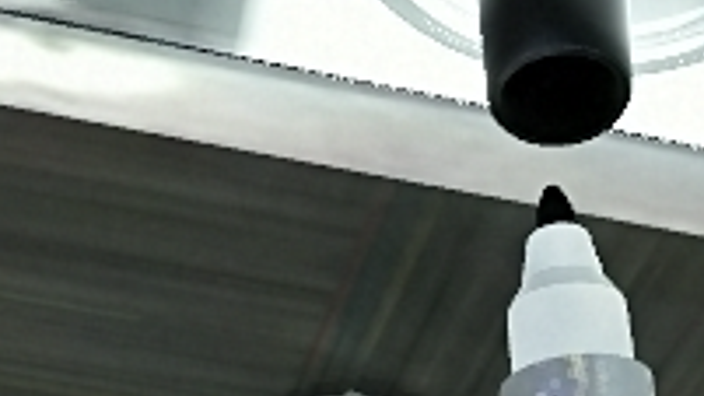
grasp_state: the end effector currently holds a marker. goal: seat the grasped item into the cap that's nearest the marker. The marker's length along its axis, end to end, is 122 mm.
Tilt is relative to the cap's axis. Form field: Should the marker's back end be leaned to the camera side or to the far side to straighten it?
The back end should be leaned 11° to the camera side.
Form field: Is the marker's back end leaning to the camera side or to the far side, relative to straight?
The back end leans 11° to the far side.
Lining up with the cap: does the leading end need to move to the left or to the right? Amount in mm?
Right, 1.6 mm
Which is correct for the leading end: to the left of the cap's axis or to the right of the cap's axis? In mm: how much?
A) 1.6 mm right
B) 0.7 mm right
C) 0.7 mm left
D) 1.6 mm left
D
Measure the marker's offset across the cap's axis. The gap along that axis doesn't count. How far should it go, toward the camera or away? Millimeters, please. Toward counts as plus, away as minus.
+1.7 mm
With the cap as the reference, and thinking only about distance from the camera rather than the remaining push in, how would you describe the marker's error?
Further from the camera than the target
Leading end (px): x=551, y=187
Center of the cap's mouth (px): x=559, y=98
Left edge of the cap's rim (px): x=499, y=104
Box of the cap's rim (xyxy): [499, 53, 620, 140]
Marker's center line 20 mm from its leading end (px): x=571, y=350
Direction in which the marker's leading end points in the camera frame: [-0.03, -0.91, 0.42]
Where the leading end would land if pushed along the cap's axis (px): x=546, y=110
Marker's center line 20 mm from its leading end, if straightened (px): x=561, y=331
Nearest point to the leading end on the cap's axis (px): x=565, y=175
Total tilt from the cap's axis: 12 degrees
